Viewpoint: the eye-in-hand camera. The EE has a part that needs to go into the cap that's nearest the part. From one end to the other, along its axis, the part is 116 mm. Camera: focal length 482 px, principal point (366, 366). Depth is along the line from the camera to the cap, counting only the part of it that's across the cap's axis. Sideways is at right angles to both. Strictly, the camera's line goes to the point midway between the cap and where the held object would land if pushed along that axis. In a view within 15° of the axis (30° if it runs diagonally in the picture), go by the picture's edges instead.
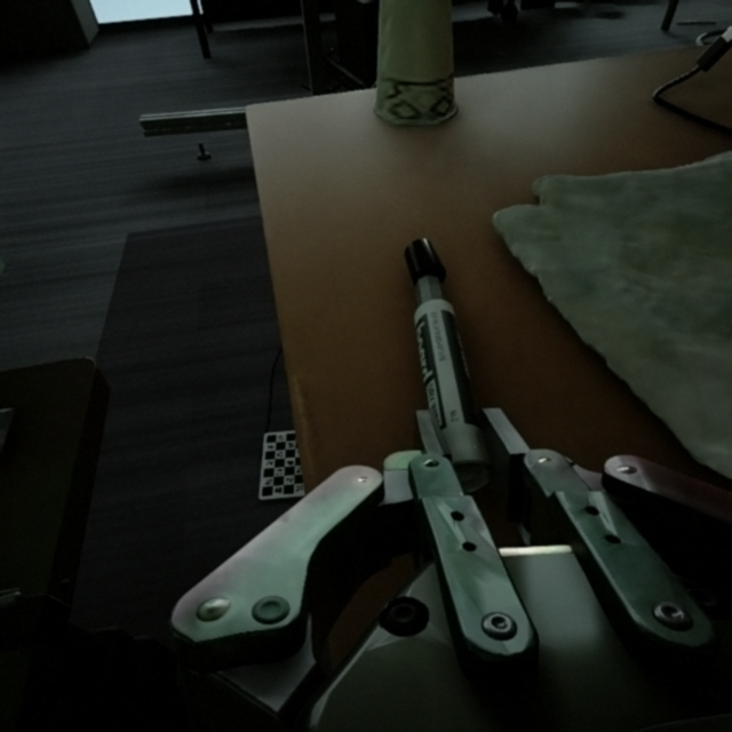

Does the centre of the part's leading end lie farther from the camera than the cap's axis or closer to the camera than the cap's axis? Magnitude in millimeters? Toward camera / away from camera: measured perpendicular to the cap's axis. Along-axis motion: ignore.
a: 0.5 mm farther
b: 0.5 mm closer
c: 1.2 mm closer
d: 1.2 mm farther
d

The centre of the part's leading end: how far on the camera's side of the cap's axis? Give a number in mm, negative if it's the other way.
-1.2

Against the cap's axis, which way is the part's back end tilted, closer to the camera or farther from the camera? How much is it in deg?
9 degrees closer

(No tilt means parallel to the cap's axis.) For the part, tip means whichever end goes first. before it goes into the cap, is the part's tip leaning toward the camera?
no

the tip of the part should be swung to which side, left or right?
left

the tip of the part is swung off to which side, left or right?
right
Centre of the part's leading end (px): (428, 286)
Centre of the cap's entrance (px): (429, 278)
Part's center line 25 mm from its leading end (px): (434, 315)
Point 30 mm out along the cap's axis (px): (446, 317)
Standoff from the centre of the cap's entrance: 3.7 mm
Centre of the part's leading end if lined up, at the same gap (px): (431, 283)
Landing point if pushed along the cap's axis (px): (426, 282)
